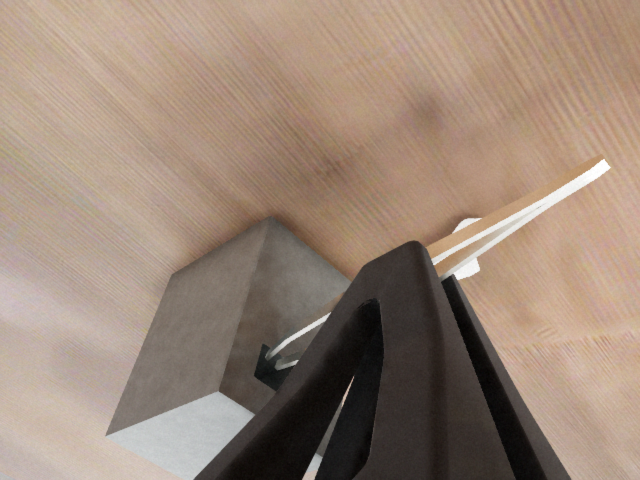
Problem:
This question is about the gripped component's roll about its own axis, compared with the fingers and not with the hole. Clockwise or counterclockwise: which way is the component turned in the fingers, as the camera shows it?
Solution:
clockwise
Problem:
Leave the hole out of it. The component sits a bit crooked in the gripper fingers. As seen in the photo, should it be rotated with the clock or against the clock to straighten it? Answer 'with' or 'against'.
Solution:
against
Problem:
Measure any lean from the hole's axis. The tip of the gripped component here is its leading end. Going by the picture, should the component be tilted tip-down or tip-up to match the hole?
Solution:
tip-up
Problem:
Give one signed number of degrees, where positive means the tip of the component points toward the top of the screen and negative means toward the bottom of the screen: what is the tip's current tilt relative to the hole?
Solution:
-7
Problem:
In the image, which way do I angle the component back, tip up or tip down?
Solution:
Tip up
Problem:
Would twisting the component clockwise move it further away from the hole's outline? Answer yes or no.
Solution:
Yes
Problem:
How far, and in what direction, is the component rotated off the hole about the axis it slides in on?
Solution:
15 degrees clockwise
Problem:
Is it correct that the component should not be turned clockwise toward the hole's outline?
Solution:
Yes
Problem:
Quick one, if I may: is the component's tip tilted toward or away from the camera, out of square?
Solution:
Toward
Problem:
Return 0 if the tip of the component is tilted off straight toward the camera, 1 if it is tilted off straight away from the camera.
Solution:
0
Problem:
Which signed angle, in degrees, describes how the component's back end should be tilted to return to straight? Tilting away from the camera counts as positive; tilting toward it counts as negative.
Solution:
-6°
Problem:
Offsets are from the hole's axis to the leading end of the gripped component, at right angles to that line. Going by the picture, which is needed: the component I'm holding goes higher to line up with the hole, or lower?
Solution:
lower
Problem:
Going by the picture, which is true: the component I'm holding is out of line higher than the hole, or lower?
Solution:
higher
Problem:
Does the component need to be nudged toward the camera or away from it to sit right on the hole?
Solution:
Away from it
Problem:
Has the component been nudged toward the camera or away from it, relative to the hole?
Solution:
Toward it
